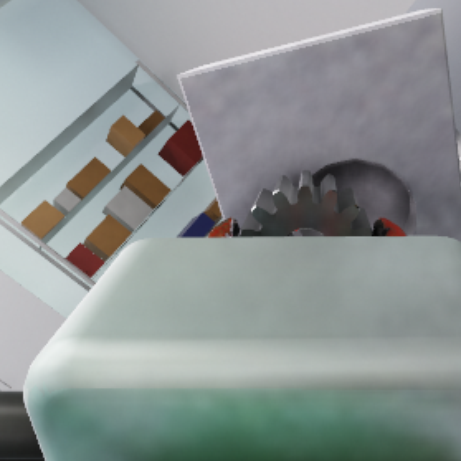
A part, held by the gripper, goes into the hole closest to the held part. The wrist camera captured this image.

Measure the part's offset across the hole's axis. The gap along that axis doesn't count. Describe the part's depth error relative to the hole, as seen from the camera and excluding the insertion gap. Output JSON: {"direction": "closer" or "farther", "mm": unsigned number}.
{"direction": "farther", "mm": 1.0}
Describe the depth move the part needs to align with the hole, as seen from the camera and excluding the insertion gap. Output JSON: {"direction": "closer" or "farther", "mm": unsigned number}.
{"direction": "closer", "mm": 1.0}
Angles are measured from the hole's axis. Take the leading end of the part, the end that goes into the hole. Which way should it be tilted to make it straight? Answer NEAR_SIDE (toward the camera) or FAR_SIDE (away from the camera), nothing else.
NEAR_SIDE
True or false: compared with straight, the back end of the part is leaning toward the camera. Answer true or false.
true
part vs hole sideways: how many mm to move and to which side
16.4 mm, right
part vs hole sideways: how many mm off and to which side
16.4 mm, left
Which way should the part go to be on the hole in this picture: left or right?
right
